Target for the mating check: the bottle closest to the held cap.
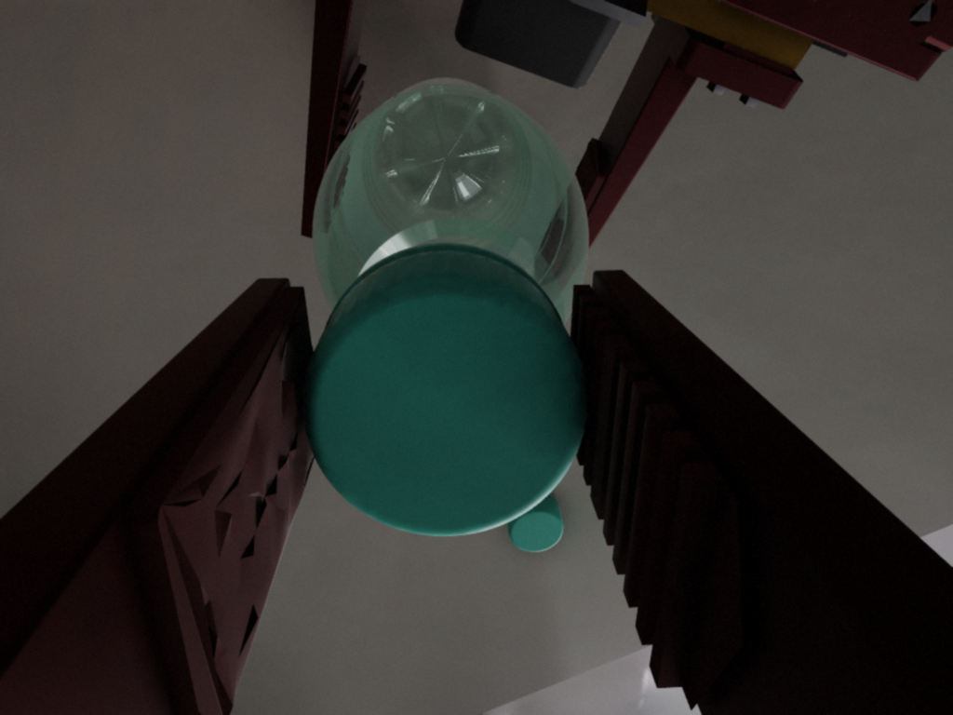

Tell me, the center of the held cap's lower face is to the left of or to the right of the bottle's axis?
Left

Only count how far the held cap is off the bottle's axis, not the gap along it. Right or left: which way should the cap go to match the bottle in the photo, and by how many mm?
Right, 1.8 mm

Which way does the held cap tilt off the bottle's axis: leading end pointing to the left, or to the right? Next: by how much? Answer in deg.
0 degrees

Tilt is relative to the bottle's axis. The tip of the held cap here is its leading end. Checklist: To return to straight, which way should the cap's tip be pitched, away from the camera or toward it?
The tip should be pitched 5° toward the camera.

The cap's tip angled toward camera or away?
away

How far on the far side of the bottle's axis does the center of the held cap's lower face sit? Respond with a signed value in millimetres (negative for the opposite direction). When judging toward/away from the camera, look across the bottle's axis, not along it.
0.3
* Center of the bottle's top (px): (457,327)
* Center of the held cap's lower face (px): (445,365)
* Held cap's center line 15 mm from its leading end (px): (447,411)
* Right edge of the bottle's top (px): (565,323)
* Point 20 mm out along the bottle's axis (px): (460,389)
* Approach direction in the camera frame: [-0.05, -0.43, 0.90]
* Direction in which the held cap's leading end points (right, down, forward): [-0.06, -0.34, 0.94]
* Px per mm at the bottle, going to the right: 6.5
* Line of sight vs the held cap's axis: 21 degrees
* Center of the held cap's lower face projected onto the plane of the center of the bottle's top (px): (445,329)
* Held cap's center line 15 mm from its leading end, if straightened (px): (446,423)
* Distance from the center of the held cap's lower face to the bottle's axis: 1.9 mm
